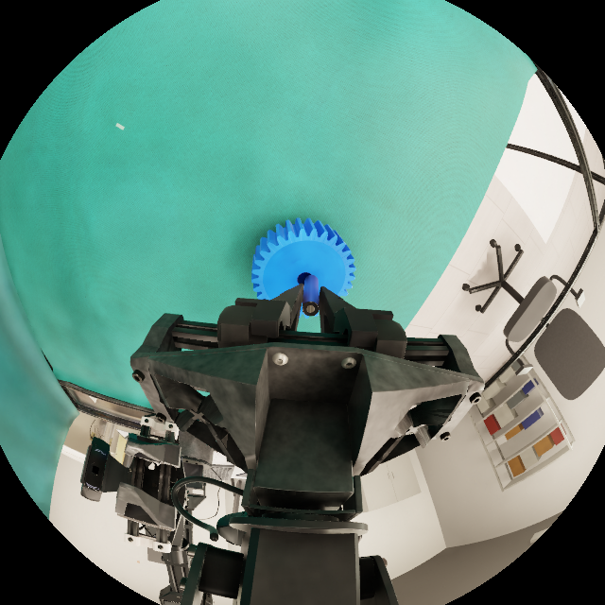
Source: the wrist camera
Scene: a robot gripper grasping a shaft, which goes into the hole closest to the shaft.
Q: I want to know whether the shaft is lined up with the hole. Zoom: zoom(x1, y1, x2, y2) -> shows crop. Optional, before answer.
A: zoom(260, 230, 360, 330)
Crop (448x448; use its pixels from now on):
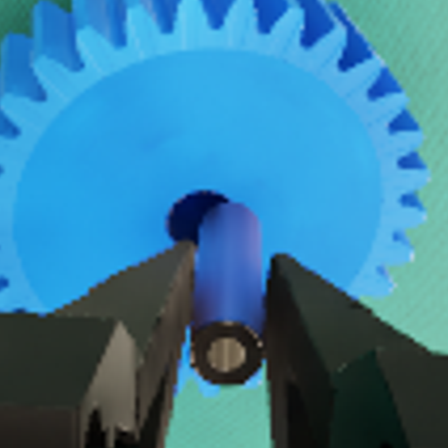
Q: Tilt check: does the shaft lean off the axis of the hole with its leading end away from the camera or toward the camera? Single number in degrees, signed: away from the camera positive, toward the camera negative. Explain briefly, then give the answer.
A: Leading end at (230, 229)
50 mm back along its center line: (226, 344)
If it were straight, that would be at (280, 393)
The difference has a component of 53.7 px toward the camera
At about 4.59 px/mm, that's 53.7 / 4.59 = 11.7 mm
Its rear end leans asin(11.7 / 50) = 14° that way, so its leading end points away from the camera
Answer: 14
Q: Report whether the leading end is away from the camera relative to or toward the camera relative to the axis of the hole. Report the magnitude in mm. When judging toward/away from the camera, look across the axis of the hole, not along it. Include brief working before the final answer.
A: Leading end at (230, 229), hole at (201, 221)
Gap along the axis ≈ 3.0 mm
Pushed straight in, it lands at (227, 221)
Its miss has a component of 6.7 px away from the camera
Scale that way ≈ 4.07 px/mm
Offset = 6.7 / 4.07 = 1.6 mm
Answer: Away, 1.6 mm
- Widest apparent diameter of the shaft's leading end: 60 px
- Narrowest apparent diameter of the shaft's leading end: 55 px
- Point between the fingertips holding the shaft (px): (227, 304)
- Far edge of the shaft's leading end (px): (237, 256)
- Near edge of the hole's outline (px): (193, 194)
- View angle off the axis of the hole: 33°
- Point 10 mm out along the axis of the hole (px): (209, 248)
